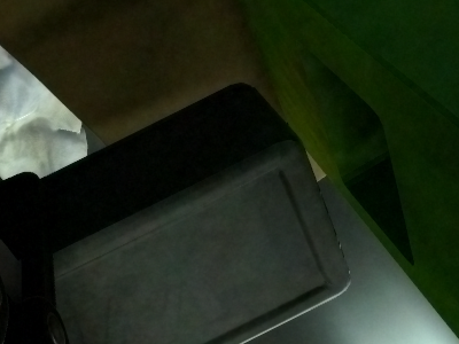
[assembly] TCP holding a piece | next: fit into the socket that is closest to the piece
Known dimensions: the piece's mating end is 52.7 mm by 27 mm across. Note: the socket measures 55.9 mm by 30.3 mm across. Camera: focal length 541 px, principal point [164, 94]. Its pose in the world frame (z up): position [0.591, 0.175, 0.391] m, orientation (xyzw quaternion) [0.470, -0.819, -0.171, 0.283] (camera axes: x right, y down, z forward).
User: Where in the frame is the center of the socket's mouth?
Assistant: [357, 158]
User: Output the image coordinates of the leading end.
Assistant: [306, 182]
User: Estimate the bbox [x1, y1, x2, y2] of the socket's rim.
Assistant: [292, 33, 416, 272]
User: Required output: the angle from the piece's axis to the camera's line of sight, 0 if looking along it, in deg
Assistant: 80 degrees
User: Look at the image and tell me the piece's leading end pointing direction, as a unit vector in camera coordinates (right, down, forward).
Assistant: [0.89, -0.45, 0.01]
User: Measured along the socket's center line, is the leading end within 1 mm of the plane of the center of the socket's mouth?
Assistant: no
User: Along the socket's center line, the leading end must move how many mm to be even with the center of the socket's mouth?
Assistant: 11.6 mm
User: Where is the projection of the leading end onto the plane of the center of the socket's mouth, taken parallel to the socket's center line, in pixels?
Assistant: [350, 157]
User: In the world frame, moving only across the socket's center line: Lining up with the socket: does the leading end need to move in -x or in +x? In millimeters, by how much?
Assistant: +x, 3.6 mm
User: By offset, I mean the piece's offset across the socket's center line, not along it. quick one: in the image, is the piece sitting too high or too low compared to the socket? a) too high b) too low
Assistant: a
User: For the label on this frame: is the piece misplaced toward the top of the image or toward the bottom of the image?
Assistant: Top
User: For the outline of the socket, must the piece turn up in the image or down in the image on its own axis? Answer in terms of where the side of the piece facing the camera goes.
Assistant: down
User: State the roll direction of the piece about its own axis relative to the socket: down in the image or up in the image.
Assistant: up
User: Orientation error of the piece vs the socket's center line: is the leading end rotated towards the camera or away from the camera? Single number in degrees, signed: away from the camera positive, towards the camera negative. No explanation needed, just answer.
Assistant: 2
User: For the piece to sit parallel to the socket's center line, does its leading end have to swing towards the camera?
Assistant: yes
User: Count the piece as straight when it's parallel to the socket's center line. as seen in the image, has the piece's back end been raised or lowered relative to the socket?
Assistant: it's been raised.
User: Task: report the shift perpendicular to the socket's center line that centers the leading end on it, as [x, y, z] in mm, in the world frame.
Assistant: [3.6, 0.0, 3.7]
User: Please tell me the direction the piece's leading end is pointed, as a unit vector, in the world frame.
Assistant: [-0.06, -1.00, 0.02]
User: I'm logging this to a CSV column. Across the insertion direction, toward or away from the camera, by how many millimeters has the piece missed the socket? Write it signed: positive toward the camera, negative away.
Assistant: -5.0
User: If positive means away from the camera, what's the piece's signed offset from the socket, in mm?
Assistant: +5.0 mm
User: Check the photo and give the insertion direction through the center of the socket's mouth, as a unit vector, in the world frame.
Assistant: [0.00, -1.00, 0.00]
